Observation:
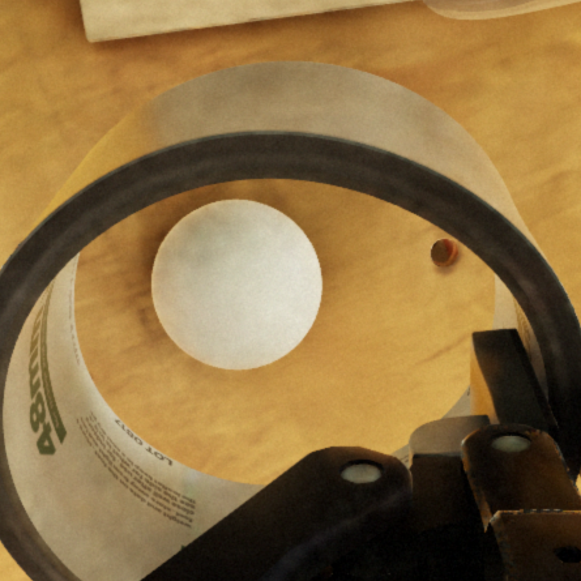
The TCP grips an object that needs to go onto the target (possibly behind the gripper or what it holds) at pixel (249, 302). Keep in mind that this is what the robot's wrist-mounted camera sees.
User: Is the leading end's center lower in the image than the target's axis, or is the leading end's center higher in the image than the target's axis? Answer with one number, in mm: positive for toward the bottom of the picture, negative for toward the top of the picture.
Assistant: -6.7
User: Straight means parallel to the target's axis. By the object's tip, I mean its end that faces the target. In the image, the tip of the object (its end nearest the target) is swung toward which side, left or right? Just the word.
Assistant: right
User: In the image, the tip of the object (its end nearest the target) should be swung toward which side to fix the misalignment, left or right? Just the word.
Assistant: left
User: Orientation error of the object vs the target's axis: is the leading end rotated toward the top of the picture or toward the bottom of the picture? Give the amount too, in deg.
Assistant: 11 degrees up
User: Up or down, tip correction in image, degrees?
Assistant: Down 11°
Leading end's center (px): (281, 305)
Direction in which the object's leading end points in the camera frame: [-0.01, -0.44, 0.90]
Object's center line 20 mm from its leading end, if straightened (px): (302, 330)
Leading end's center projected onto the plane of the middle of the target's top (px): (253, 271)
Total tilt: 16 degrees
